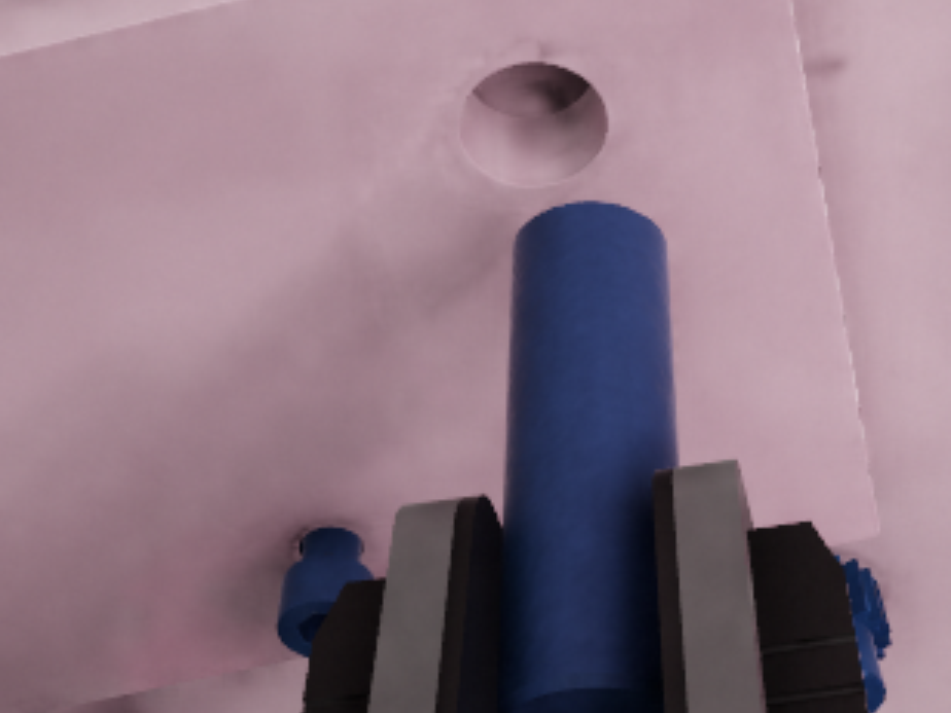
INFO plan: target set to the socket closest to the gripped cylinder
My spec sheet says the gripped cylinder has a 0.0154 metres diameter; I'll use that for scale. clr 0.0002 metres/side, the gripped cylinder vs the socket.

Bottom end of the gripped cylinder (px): x=589, y=247
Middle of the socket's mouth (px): x=533, y=127
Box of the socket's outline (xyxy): [460, 64, 606, 186]
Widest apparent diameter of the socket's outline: 146 px
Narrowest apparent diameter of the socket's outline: 122 px
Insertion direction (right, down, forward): [-0.09, -0.62, 0.78]
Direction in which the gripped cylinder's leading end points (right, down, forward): [-0.02, -0.77, 0.64]
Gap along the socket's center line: 23 mm
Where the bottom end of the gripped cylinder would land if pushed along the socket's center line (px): x=576, y=121
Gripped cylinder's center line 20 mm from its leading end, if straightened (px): x=604, y=386
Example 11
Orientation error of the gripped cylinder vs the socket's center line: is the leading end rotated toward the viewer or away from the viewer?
Toward
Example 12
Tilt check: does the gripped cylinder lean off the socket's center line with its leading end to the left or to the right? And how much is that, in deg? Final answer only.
Right, 3.9 degrees
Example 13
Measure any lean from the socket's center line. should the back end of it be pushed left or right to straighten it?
right
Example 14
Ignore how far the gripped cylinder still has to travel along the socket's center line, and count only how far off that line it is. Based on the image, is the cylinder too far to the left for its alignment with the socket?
No
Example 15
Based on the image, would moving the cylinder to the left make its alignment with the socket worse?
No
